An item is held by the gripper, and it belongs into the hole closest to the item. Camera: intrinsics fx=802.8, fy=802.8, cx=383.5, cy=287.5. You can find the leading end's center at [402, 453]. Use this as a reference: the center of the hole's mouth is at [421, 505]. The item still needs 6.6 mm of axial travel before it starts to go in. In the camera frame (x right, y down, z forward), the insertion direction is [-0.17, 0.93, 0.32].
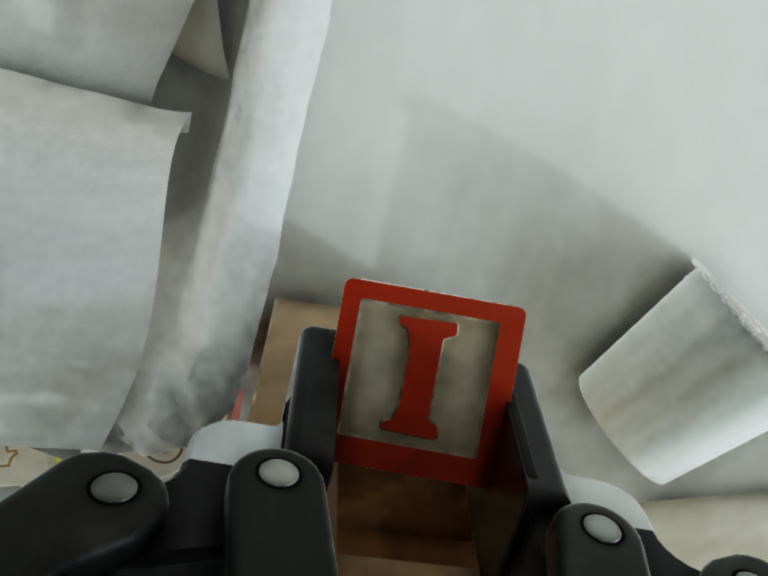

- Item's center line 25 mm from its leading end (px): [427, 315]
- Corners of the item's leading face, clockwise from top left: [328, 424], [474, 450], [495, 490], [313, 458]
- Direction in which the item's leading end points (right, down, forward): [-0.17, 0.98, 0.01]
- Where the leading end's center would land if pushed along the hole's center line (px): [396, 485]

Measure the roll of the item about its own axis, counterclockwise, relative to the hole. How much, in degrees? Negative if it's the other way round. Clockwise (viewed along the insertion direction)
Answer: -6.4

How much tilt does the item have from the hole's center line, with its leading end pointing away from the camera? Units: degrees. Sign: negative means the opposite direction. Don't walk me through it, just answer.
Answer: -18.3

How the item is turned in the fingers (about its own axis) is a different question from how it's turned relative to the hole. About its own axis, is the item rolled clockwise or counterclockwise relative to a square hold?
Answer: Clockwise

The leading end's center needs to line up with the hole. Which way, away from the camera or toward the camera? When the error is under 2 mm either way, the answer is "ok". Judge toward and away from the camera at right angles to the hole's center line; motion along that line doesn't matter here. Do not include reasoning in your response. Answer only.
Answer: Toward

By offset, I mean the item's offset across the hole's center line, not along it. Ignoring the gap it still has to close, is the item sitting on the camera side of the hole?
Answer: No
